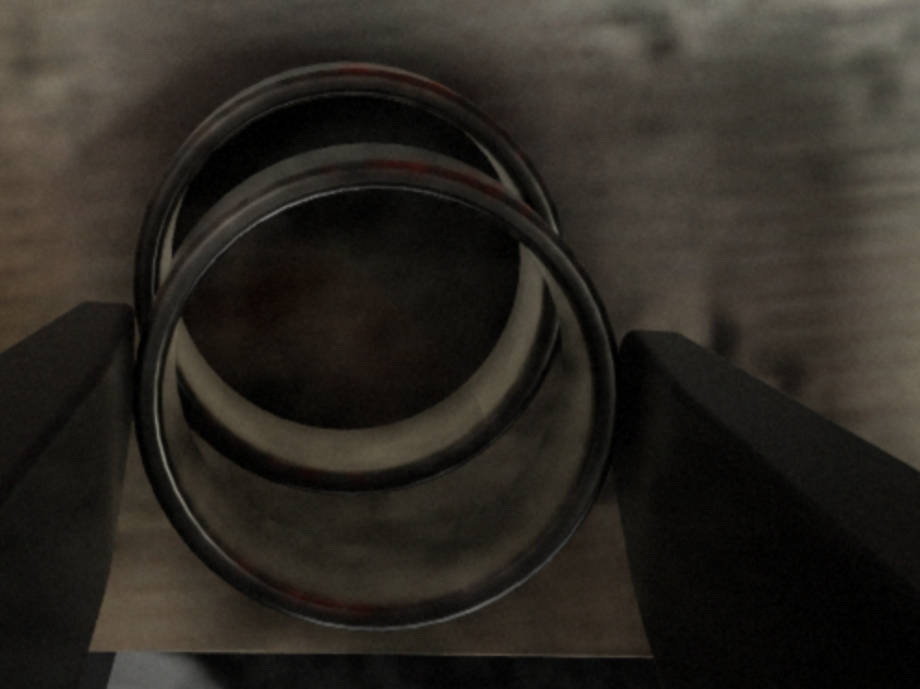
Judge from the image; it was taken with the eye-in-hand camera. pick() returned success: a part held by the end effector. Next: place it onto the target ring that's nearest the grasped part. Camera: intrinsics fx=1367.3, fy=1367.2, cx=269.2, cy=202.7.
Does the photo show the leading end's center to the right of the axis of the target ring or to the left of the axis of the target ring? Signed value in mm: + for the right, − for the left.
1
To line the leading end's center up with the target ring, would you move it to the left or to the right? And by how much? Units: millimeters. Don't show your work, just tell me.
left, 1 mm
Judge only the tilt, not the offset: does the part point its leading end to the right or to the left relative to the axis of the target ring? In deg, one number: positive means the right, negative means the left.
0
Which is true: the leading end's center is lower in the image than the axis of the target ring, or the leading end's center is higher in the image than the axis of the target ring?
lower
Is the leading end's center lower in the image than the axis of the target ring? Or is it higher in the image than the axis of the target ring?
lower
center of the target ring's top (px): [350, 288]
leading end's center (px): [368, 361]
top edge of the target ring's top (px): [352, 66]
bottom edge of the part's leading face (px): [365, 570]
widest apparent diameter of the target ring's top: 441 px
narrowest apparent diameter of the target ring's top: 425 px
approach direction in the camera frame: [0.02, -0.15, 0.99]
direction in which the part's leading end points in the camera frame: [0.01, -0.16, 0.99]
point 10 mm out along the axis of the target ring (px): [356, 315]
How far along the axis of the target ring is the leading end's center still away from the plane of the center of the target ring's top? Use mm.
Can't tell exactly when looking along the axis: probably 0 to 6 mm. A look from the side would settle it.
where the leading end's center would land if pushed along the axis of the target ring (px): [367, 356]
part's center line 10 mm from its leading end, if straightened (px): [375, 395]
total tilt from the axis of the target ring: 1°
